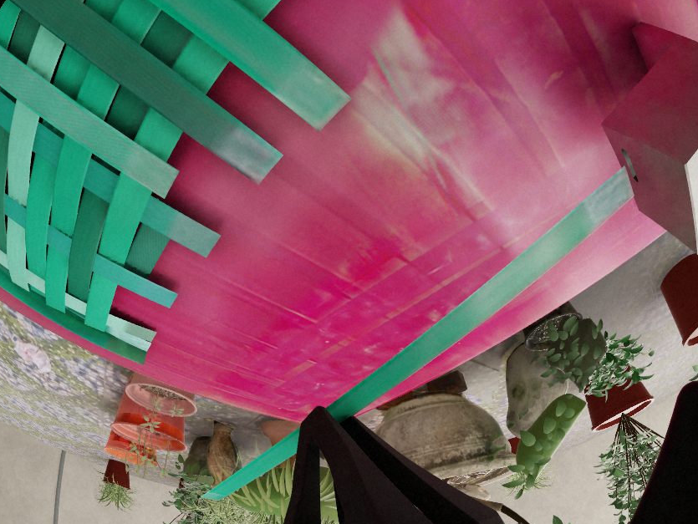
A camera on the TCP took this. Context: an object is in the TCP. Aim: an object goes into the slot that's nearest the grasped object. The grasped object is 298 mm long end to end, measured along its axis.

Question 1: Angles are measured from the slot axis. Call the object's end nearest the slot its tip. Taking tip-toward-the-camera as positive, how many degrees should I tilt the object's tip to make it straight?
2 degrees
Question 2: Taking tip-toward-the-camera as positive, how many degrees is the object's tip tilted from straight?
-2 degrees
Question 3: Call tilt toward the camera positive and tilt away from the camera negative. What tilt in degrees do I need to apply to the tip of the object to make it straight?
+2°
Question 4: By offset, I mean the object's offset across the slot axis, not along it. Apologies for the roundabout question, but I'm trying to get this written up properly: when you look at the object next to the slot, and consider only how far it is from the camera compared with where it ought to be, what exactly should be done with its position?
Move it farther from the camera
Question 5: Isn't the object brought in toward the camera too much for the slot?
Yes
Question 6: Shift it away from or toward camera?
Away
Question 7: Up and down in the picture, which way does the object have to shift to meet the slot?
Up
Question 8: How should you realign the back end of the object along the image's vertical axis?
Tilt it down
